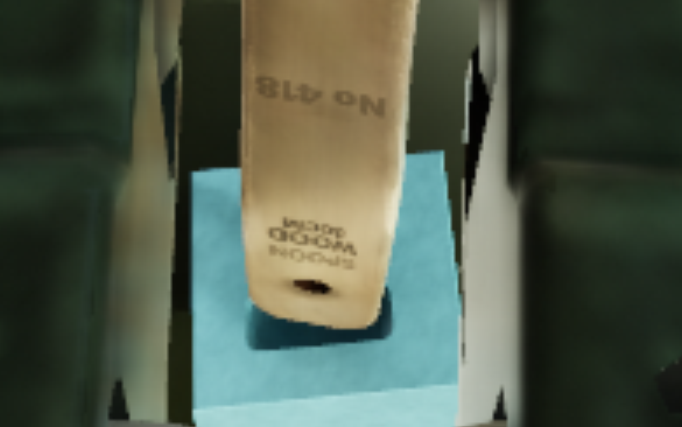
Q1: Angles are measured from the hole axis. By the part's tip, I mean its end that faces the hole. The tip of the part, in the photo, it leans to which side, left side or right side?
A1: left
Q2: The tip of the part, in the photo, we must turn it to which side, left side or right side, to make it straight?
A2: right
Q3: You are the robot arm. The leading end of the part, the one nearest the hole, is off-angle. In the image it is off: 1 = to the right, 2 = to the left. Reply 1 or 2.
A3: 2
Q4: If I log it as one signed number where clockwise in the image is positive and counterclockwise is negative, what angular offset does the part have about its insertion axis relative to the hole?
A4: 15°
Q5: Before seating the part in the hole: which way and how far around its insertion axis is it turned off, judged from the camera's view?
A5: clockwise 15°
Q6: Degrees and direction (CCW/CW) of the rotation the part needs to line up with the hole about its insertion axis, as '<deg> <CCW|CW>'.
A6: 15 CCW
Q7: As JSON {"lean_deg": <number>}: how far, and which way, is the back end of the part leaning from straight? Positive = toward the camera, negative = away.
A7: {"lean_deg": 8}
